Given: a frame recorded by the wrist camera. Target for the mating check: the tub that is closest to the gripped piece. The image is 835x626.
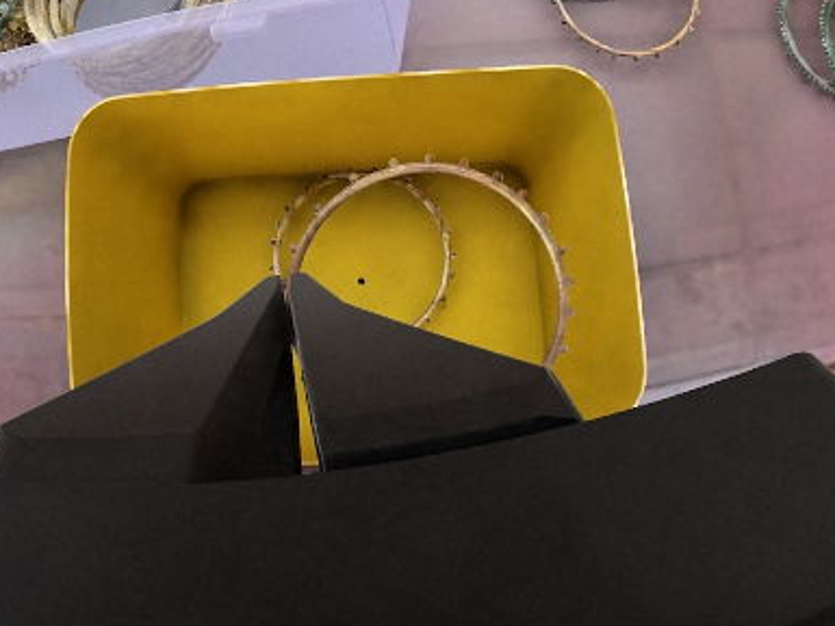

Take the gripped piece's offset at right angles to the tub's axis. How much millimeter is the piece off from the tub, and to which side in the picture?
17.3 mm to the right

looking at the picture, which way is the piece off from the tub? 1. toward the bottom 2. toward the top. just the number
1

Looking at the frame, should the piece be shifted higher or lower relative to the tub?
Higher

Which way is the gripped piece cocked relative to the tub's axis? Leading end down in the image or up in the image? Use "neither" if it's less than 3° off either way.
up
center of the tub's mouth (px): (340, 265)
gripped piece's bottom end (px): (426, 303)
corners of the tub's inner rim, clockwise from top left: (77, 106), (600, 66), (643, 421), (79, 451)

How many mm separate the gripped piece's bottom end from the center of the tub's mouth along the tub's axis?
Hard to tell when looking along the axis: about 4 to 18 mm. A side view would settle it.
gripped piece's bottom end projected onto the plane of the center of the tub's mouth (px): (425, 304)
